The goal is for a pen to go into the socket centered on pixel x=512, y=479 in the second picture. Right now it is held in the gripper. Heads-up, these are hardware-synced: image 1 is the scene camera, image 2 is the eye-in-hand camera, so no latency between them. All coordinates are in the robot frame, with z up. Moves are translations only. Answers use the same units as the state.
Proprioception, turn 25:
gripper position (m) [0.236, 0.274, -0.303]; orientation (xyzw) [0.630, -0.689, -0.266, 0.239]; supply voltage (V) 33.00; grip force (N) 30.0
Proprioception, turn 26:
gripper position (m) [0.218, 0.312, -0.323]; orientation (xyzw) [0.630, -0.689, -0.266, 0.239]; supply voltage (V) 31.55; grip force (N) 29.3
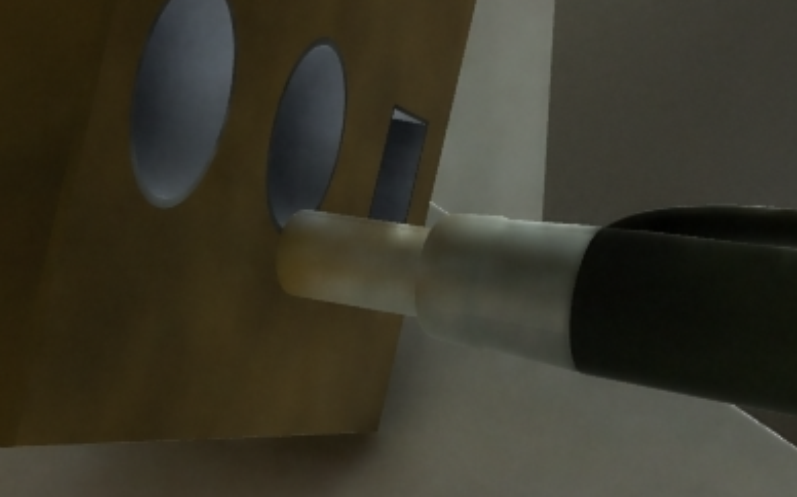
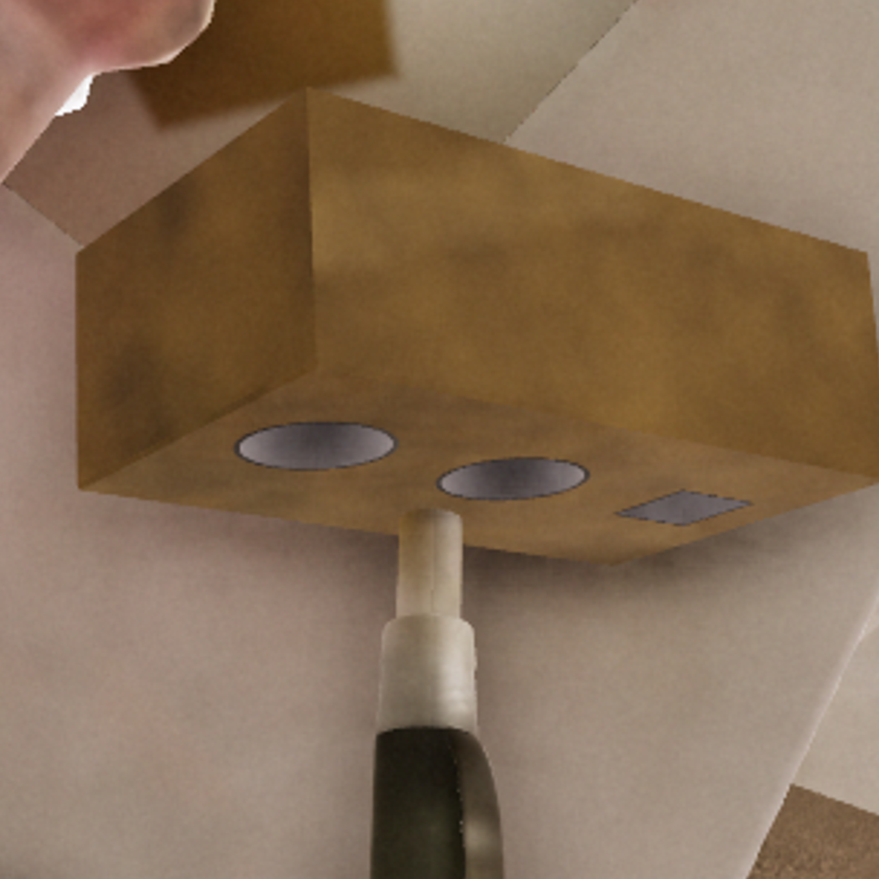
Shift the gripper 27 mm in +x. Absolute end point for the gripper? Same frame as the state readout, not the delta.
[0.245, 0.312, -0.323]

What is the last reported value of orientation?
[0.630, -0.689, -0.266, 0.239]

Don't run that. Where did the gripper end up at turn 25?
[0.236, 0.274, -0.303]
